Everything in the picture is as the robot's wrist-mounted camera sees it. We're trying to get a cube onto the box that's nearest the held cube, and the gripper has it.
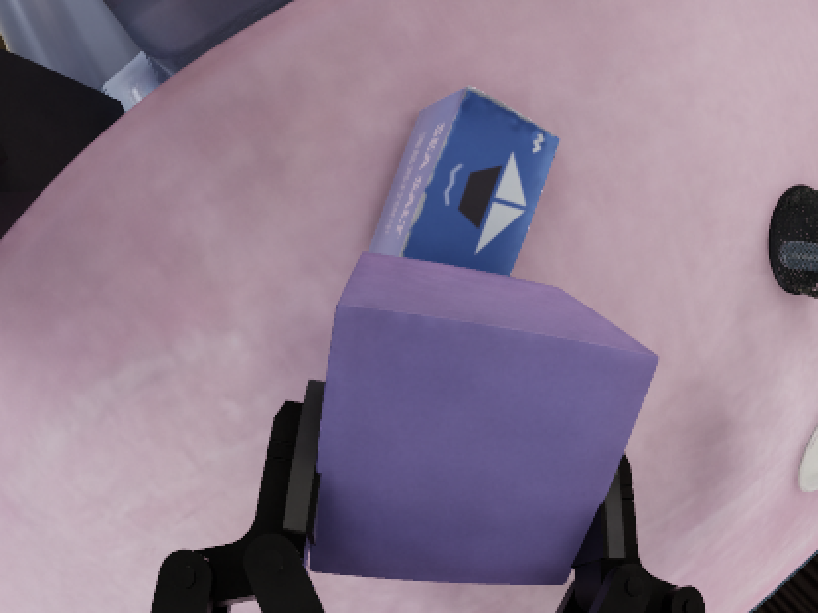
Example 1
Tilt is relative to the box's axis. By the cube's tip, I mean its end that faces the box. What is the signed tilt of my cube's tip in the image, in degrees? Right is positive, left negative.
8°
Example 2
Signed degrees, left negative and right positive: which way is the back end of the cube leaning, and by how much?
-8°
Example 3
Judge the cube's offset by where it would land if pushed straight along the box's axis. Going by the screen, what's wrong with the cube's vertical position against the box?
It's high
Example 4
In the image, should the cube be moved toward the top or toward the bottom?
Bottom
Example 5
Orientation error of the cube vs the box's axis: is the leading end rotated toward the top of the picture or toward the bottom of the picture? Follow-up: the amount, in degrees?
Up, 2 deg
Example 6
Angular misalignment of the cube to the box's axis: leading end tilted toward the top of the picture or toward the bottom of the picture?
Up
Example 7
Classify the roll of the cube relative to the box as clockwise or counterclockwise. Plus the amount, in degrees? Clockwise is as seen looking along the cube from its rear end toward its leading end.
Counterclockwise, 7 deg
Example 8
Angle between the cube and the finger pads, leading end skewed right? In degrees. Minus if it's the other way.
0
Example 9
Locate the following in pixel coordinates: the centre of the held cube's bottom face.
(441, 363)
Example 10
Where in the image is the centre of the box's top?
(425, 350)
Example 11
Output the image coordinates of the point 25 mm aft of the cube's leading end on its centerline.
(449, 393)
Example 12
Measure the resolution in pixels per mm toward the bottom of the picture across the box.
2.4
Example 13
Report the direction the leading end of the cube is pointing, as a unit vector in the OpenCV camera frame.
[-0.13, -0.45, 0.88]
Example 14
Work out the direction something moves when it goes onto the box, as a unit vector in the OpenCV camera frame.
[-0.27, -0.40, 0.87]
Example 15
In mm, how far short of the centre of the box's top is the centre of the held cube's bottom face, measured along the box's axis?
25 mm
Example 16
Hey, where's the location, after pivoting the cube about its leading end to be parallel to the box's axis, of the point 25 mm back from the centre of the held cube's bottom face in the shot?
(460, 389)
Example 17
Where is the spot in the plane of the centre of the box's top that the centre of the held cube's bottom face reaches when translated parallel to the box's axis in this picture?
(426, 343)
